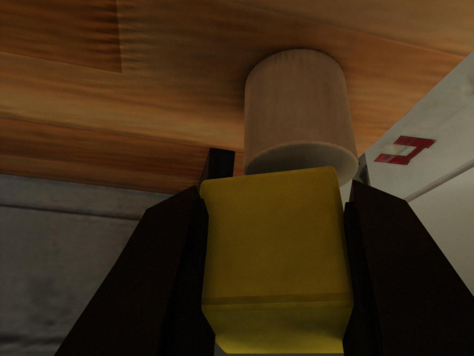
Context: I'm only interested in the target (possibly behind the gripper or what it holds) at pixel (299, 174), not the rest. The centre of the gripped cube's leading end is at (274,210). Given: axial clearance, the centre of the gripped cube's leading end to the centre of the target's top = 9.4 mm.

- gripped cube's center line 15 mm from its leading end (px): (276,267)
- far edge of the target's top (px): (299,198)
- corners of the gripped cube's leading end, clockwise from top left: (199,177), (335,162), (336,237), (231,244)
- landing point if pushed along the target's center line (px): (273,176)
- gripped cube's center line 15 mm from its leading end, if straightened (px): (276,272)

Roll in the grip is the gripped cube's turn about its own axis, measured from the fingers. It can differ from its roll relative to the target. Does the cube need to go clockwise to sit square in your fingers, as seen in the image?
Yes

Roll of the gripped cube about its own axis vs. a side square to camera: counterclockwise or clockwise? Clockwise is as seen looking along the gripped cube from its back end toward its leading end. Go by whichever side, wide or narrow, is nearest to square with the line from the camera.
counterclockwise

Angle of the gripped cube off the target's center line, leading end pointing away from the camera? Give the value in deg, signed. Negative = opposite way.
12
